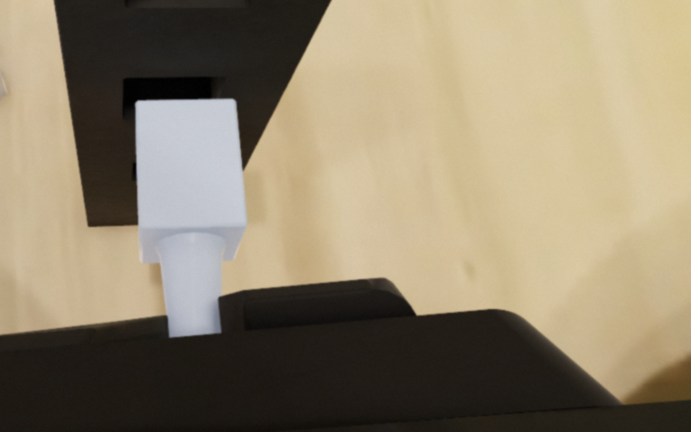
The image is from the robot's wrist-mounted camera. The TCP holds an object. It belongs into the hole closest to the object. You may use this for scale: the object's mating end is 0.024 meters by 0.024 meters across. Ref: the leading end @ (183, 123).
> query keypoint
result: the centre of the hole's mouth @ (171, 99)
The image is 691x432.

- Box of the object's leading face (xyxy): [135, 97, 236, 147]
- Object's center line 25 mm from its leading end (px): (188, 214)
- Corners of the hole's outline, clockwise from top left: (123, 77), (226, 76), (212, 118), (122, 120)
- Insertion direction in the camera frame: [-0.06, -0.96, 0.27]
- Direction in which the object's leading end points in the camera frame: [-0.05, -0.92, 0.39]
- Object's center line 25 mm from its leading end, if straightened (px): (189, 219)
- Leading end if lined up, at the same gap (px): (172, 127)
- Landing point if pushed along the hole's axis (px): (181, 96)
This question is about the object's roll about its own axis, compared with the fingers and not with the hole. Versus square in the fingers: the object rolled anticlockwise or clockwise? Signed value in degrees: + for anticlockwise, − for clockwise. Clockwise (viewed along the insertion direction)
-8
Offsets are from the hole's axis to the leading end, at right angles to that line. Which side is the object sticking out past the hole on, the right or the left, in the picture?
right
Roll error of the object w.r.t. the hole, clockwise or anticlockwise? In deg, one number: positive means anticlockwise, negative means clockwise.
+2
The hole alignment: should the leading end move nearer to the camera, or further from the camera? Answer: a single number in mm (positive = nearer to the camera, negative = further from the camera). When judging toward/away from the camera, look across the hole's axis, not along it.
-1.7
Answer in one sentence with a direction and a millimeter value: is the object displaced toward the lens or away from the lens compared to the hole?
It is displaced 1.7 mm toward the lens.
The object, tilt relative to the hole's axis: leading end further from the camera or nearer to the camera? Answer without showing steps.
Further
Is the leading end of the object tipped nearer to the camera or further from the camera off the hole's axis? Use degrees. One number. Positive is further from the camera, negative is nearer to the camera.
+7
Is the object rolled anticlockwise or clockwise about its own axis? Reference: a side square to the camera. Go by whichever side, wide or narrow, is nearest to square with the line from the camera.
Clockwise
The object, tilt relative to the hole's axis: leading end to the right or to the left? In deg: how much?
0°
